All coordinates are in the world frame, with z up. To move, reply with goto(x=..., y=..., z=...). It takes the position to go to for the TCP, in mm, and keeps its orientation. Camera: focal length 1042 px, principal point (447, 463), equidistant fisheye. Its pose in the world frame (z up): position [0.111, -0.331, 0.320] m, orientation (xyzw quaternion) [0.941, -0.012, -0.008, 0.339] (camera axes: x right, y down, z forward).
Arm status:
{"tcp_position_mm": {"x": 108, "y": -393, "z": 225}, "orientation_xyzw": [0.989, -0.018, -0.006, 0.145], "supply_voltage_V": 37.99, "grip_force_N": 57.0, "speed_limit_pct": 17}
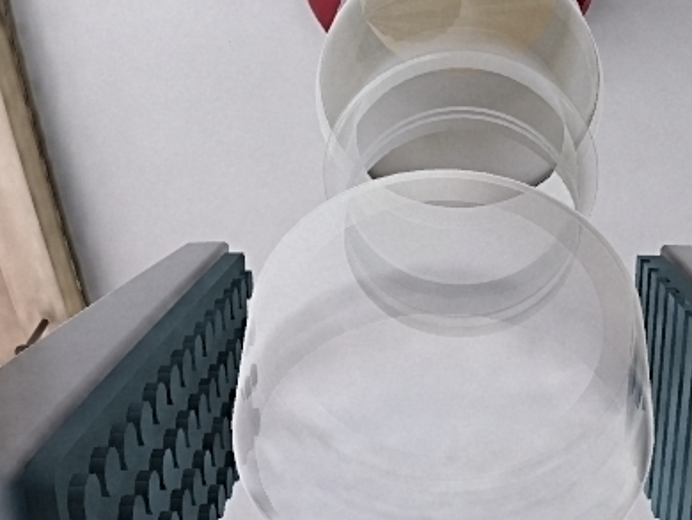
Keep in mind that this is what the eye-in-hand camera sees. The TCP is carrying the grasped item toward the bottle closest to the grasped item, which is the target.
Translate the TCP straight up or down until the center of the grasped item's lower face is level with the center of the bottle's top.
goto(x=108, y=-393, z=190)
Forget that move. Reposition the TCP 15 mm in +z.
goto(x=108, y=-393, z=240)
